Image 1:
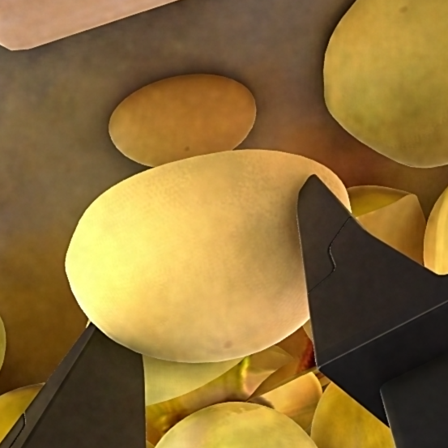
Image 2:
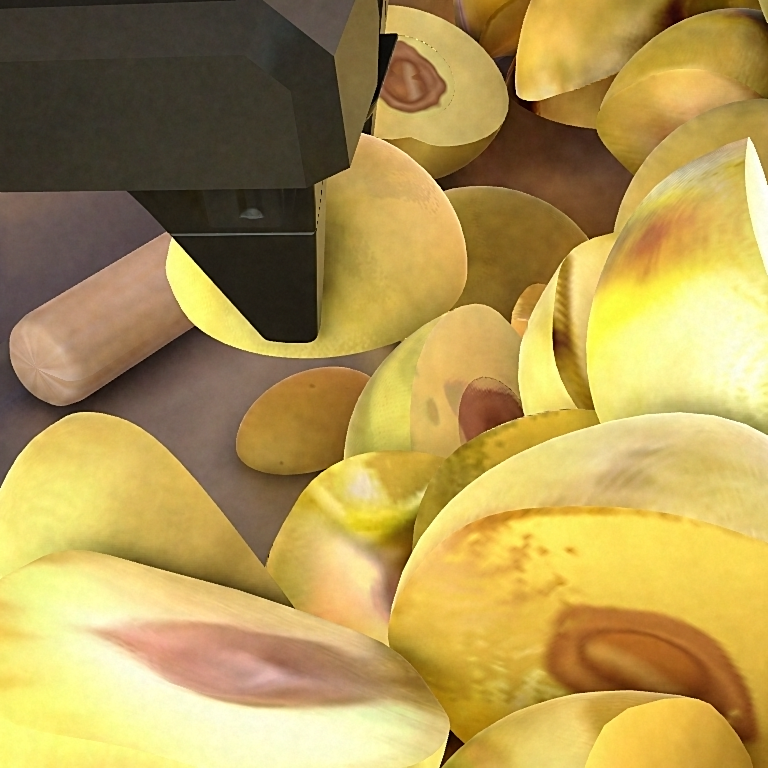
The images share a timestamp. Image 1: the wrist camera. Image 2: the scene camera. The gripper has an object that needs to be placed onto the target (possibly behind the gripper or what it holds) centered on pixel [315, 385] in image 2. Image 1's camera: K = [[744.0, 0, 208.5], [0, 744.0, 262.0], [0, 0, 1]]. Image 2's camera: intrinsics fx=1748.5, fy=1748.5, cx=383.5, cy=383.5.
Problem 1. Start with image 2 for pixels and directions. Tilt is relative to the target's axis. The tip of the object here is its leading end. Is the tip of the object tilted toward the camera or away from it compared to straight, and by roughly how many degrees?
Away from the camera, 4°
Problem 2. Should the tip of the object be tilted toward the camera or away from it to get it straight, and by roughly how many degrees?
Toward the camera, 4°
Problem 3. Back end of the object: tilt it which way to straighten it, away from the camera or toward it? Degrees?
Away from the camera, 4°
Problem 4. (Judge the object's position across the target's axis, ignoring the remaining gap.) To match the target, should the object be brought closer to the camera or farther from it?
Farther
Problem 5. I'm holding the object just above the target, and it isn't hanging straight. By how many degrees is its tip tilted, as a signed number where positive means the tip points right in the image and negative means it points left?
-4°
